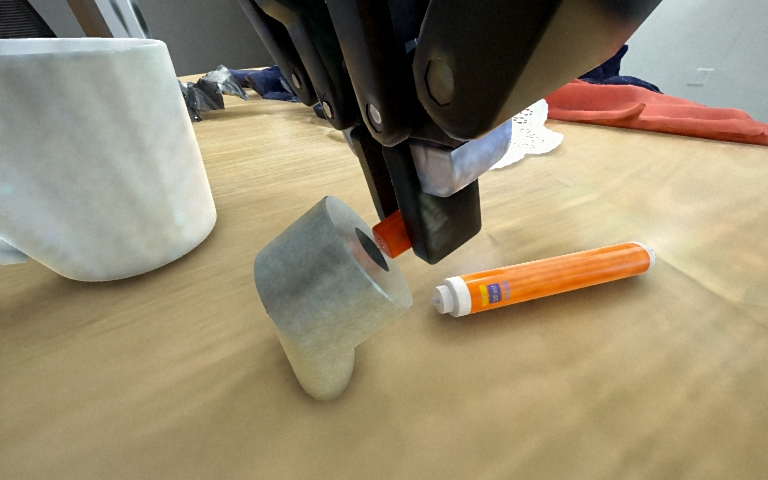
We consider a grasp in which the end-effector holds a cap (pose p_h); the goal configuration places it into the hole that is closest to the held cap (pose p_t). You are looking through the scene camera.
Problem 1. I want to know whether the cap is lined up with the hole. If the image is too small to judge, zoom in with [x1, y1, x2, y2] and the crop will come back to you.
[340, 200, 440, 300]
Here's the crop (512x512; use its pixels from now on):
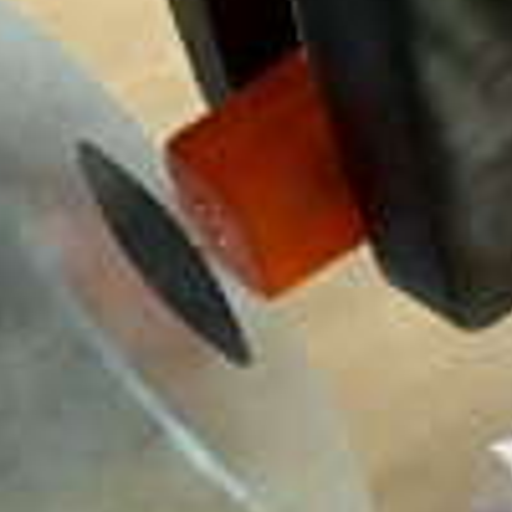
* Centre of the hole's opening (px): [165, 252]
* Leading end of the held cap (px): [212, 225]
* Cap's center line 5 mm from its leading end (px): [280, 181]
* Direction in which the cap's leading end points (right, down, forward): [-0.81, 0.52, -0.26]
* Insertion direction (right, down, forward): [-0.79, 0.60, 0.16]
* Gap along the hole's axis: 3 mm
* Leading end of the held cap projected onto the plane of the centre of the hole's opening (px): [170, 257]
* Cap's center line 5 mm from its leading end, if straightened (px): [279, 174]
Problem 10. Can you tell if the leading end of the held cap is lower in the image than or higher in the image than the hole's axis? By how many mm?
0 mm
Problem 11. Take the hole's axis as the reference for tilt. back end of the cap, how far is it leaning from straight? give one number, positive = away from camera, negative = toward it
+24°
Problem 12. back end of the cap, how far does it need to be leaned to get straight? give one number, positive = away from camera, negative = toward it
-24°
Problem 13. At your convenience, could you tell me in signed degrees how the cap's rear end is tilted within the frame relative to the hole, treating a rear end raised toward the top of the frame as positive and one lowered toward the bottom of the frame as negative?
-4°
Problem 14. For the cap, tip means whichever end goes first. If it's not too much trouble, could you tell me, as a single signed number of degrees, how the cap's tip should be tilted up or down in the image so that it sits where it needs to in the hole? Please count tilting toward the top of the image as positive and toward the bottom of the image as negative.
-4°
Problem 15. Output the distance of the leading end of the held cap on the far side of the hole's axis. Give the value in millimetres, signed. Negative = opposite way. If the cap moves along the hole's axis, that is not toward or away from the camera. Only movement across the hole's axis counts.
0
